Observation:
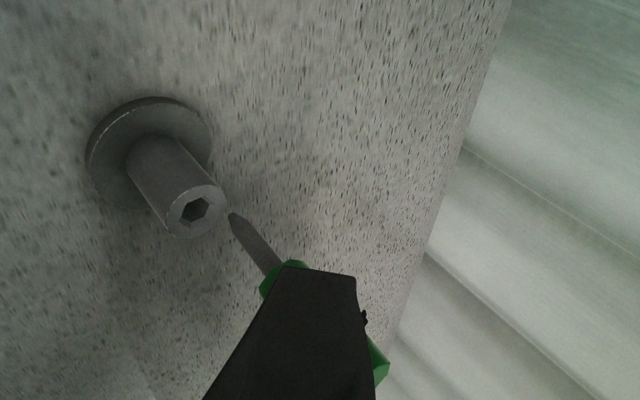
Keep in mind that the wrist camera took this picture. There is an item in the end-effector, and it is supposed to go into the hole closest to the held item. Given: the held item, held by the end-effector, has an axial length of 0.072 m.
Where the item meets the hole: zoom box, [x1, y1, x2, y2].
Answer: [170, 140, 300, 270]
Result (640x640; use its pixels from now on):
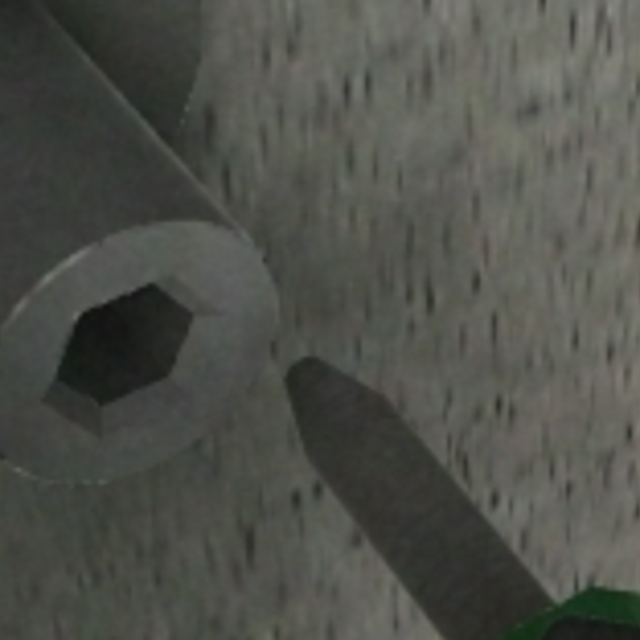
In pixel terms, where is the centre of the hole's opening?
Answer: (136, 358)
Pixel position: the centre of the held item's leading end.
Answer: (302, 371)
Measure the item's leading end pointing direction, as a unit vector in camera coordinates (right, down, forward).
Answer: [-0.59, -0.59, 0.55]
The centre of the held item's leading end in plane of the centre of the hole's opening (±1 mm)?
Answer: No
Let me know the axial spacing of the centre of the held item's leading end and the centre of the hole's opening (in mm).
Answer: 4.2
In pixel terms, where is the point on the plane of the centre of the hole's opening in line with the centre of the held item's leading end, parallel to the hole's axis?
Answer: (273, 337)
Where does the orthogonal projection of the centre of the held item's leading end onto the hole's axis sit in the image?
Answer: (165, 395)
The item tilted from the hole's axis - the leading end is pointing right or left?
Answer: Right
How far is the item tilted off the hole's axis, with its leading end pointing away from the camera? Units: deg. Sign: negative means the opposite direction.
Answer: 0
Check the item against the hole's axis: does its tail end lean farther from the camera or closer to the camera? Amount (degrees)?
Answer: 0 deg
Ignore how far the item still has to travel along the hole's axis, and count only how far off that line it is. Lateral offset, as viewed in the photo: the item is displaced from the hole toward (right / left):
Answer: Right
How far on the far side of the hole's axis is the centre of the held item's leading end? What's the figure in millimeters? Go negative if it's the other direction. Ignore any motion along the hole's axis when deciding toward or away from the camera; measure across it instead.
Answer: +7.0
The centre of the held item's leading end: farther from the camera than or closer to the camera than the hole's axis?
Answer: Farther
